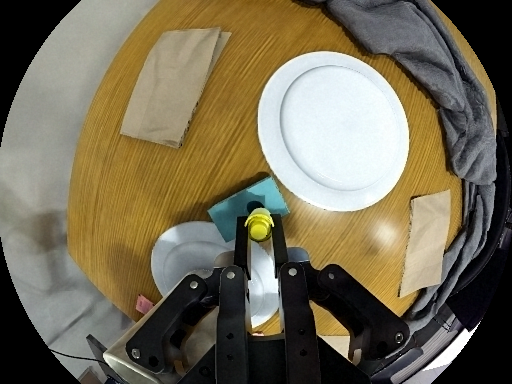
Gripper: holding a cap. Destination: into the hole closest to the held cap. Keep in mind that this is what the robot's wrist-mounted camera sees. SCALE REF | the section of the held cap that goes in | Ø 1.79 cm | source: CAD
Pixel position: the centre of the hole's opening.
[254, 211]
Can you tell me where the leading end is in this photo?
[260, 217]
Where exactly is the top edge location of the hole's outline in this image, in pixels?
[254, 200]
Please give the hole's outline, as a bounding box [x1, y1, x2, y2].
[244, 200, 265, 221]
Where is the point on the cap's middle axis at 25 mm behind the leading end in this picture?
[258, 230]
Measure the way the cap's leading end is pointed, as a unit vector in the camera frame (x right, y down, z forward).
[0.07, -0.16, 0.98]
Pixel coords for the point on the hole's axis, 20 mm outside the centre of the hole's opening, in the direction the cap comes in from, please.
[252, 217]
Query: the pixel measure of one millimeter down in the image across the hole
1.1
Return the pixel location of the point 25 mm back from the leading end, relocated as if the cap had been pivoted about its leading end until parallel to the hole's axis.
[258, 230]
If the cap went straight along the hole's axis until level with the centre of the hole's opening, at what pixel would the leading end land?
[262, 208]
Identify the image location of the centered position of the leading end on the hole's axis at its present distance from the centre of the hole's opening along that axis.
[251, 220]
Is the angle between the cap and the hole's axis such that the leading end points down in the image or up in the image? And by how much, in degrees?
Up, 1 degree
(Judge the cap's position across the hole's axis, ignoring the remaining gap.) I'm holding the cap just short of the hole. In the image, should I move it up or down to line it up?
down
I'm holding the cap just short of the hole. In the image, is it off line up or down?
up
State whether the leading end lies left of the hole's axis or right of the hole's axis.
Right
